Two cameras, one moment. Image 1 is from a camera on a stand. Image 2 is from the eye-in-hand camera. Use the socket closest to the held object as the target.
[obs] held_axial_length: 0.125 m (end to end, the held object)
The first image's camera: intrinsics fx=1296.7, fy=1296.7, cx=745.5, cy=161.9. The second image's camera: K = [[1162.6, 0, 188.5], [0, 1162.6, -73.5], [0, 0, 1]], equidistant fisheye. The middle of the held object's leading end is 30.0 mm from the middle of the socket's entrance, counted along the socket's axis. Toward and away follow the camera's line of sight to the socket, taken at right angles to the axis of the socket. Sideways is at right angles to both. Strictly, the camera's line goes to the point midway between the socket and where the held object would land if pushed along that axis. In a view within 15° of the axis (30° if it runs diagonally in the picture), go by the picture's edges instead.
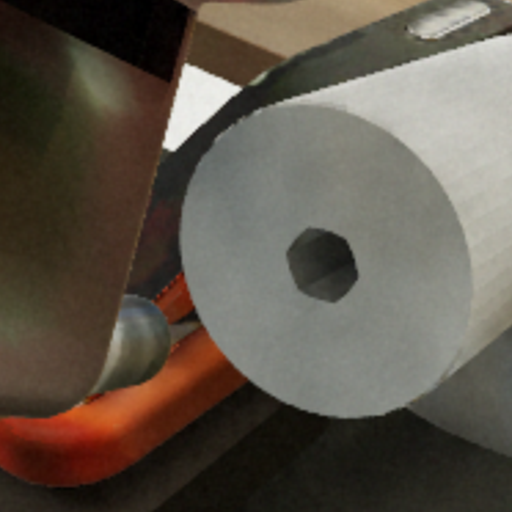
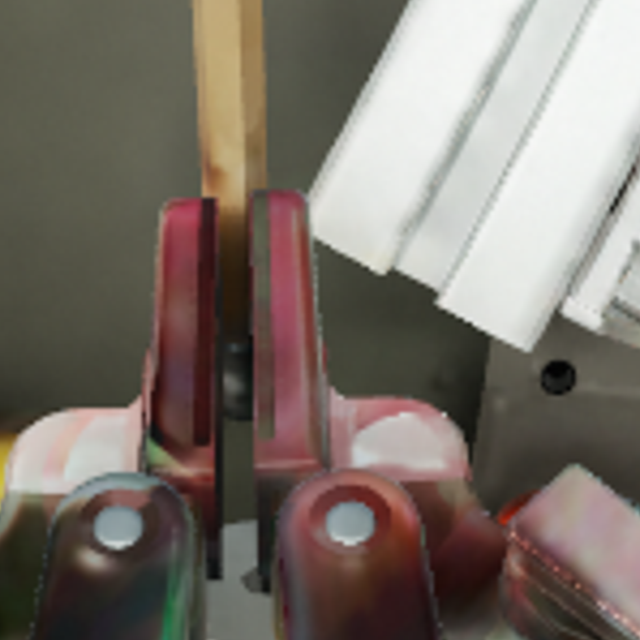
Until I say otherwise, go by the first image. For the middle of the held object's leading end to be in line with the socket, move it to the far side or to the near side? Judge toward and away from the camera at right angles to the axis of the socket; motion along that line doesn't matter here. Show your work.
The first image: leading end at (137, 339), socket at (322, 265)
The second image: leading end at (242, 408), socket at (269, 579)
Let g be the gap along the axis, d the offset away from the first image's camera, and s the offset downward in the first image
s ≈ -1.7 mm
In the first image it looks 14.1 mm out along the axis: 0.59 g + 0.81 d + 0.01 s = 14.1
In the second image it looks -3.0 mm across the axis (right is positive): 0.85 d - 0.52 s = -3.0
Solving: g = 30.2 mm, d = -4.6 mm
Answer: Far side
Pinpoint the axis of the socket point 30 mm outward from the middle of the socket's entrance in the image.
(106, 380)
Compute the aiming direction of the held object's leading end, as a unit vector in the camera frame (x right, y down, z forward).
[0.22, 0.02, 0.98]
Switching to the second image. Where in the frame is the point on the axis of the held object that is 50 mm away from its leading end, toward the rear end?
(229, 46)
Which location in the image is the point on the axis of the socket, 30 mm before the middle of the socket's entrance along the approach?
(266, 394)
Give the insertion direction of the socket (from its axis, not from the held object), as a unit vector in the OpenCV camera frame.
[0.04, 1.00, 0.06]
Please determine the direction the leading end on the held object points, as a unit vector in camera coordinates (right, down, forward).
[0.05, 0.95, 0.30]
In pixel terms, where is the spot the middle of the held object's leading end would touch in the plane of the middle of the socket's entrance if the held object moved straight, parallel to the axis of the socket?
(247, 596)
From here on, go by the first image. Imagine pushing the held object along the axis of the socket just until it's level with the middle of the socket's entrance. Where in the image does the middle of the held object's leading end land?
(349, 231)
